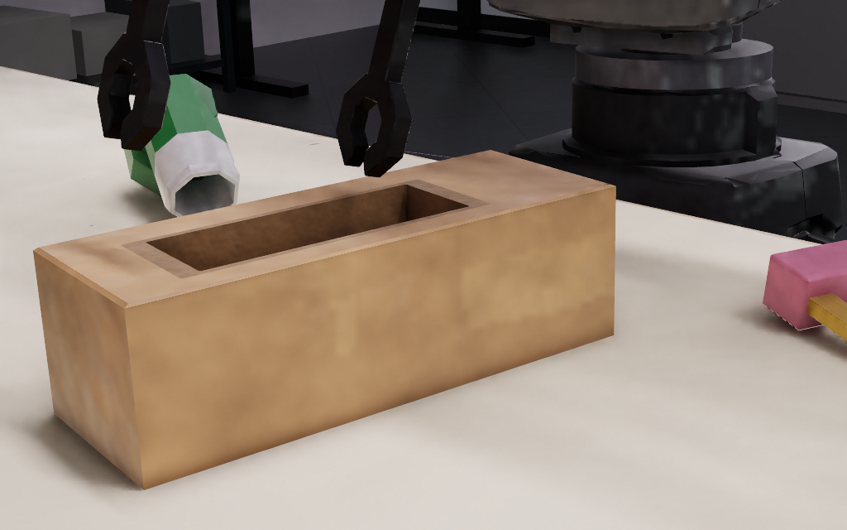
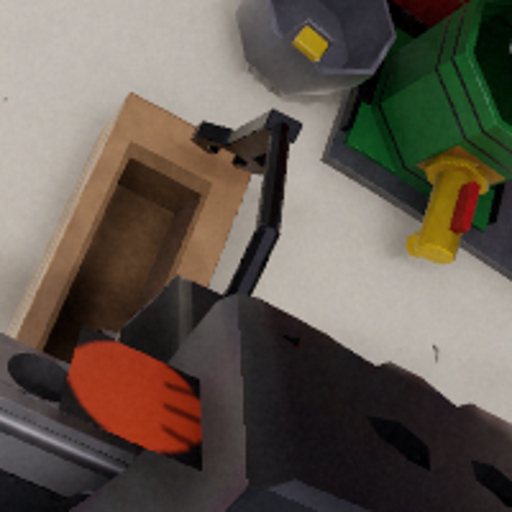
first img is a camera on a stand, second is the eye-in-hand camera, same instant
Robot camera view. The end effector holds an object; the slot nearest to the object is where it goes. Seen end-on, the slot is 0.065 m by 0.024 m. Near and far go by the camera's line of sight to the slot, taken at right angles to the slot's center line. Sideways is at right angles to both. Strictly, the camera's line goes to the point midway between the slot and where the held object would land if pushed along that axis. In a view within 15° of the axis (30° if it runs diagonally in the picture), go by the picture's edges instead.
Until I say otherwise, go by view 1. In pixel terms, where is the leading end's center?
(249, 158)
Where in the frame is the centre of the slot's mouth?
(312, 223)
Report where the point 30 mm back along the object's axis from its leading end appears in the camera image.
(281, 15)
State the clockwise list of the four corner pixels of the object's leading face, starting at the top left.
(99, 135), (355, 165), (384, 179), (124, 151)
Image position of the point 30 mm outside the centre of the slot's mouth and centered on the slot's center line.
(303, 82)
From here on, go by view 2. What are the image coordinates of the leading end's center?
(177, 250)
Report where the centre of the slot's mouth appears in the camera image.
(122, 275)
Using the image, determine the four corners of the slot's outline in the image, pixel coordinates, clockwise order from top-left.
(129, 156), (202, 194), (116, 401), (35, 365)
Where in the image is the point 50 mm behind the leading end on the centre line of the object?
(215, 257)
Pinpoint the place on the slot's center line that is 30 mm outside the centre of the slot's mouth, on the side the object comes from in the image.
(156, 256)
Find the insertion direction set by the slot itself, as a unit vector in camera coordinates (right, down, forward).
[-0.29, 0.15, 0.95]
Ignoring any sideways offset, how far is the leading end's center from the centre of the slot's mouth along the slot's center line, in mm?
14 mm
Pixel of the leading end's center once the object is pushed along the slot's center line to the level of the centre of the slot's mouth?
(161, 259)
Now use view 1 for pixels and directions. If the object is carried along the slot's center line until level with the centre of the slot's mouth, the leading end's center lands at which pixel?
(254, 223)
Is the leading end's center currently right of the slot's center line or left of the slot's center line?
Left
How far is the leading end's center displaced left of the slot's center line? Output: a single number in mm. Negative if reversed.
12
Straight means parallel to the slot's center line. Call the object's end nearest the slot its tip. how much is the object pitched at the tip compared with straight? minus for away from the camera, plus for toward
+4°
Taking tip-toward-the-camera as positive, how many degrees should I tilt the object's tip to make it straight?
-4 degrees
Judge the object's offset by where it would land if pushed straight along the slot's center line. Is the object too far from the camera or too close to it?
Too far from the camera, by 3 mm.
